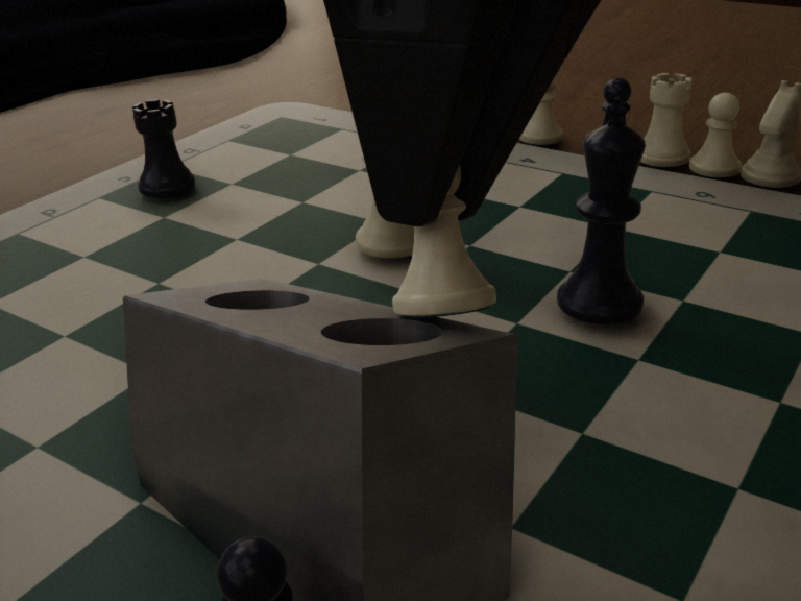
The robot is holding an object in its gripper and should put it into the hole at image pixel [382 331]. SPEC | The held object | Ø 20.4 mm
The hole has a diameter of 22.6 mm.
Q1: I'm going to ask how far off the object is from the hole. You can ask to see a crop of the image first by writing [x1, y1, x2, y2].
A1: [270, 70, 700, 500]
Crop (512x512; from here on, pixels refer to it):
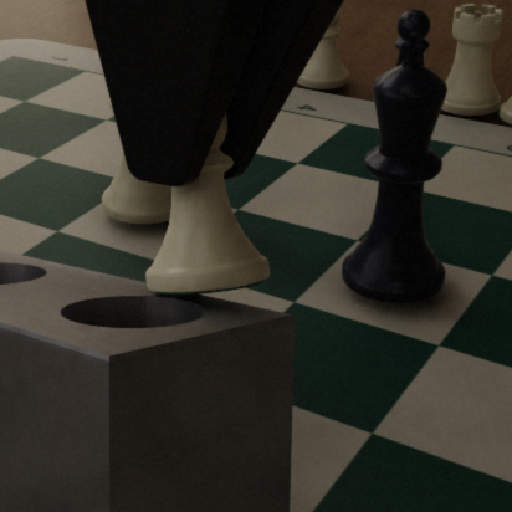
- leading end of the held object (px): (208, 285)
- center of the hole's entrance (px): (133, 310)
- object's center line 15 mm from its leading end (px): (199, 195)
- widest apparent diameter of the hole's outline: 145 px
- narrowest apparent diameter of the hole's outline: 32 px
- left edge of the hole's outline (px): (60, 310)
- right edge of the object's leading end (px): (270, 279)
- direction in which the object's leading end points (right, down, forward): [0.11, 0.99, 0.11]
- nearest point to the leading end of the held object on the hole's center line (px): (133, 300)
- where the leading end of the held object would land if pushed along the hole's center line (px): (208, 295)

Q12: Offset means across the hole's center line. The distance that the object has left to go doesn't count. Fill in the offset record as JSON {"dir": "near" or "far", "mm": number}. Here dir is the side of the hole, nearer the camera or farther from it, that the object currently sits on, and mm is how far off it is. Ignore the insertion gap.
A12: {"dir": "far", "mm": 11.8}

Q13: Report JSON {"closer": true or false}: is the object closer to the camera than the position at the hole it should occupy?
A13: {"closer": false}

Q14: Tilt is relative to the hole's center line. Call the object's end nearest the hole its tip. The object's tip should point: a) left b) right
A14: a

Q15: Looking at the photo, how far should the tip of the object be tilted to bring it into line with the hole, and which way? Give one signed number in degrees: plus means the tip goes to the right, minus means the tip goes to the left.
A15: -6.5°

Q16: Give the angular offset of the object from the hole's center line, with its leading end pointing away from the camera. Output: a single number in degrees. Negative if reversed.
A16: -4.2

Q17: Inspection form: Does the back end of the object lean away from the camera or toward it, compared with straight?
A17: The back end leans 4.2° away from the camera.
